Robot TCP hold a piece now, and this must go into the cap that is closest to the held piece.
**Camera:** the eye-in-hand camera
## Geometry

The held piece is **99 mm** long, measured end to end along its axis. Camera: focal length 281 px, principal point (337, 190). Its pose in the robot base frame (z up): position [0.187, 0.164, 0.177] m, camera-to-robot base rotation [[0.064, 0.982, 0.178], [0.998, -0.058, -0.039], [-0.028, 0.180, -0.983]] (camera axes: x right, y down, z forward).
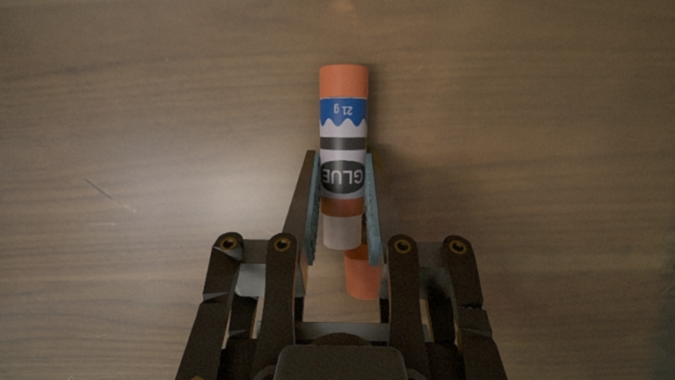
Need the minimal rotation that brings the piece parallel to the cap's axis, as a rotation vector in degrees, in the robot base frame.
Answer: [0, -3, 4]
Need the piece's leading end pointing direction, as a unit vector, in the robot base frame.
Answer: [1.00, -0.07, -0.04]
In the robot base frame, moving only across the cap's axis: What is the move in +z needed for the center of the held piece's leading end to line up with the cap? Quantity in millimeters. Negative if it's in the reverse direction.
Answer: 0
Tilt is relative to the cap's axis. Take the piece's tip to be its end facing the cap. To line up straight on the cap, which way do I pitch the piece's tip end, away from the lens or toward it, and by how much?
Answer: Toward the lens, 3°
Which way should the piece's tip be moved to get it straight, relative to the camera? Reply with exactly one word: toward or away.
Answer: toward
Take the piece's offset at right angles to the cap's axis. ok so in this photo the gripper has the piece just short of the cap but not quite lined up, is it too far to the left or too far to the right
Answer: too far to the left
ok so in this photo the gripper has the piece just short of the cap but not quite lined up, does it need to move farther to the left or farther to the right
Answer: farther to the right
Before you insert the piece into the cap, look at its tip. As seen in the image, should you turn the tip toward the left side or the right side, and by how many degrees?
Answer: The right side, 4 degrees
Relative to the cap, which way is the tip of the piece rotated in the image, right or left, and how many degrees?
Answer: Left, 4 degrees
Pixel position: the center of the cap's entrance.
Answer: (365, 252)
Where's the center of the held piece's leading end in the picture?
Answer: (342, 242)
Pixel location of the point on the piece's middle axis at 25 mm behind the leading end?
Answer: (342, 202)
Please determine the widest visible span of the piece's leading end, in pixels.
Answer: 37
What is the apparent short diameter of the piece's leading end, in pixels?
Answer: 15
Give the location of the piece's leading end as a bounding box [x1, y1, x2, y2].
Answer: [323, 235, 360, 250]
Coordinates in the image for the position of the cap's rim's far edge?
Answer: (364, 244)
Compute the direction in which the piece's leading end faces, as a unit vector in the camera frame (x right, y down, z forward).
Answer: [-0.01, 0.97, 0.22]
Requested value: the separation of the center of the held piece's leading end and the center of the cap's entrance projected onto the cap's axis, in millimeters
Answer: 7
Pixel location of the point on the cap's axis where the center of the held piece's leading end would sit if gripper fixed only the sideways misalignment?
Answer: (364, 240)
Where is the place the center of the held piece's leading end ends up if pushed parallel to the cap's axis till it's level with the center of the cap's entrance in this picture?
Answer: (342, 253)
